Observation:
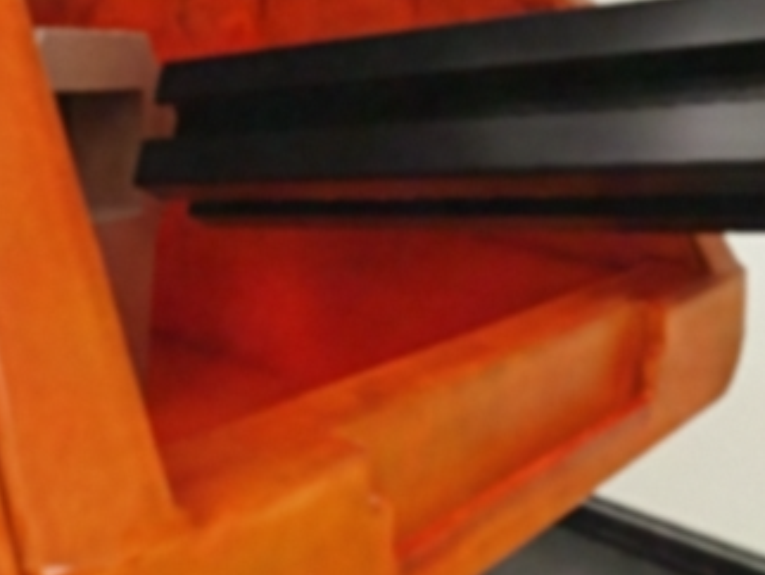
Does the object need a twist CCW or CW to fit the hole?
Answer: It needs a 27° twist CCW.

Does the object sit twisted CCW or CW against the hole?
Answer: It sits twisted 27° CW.

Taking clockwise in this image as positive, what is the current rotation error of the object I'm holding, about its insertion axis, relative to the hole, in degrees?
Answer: +27°

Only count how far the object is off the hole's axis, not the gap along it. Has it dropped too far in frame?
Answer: No

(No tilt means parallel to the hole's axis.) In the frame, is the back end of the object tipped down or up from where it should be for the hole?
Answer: up

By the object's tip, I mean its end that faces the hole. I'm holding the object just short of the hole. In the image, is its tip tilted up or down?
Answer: Down

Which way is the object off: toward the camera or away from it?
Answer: Away from the camera, 4 mm.

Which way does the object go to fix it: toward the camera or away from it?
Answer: Toward the camera, 4 mm.
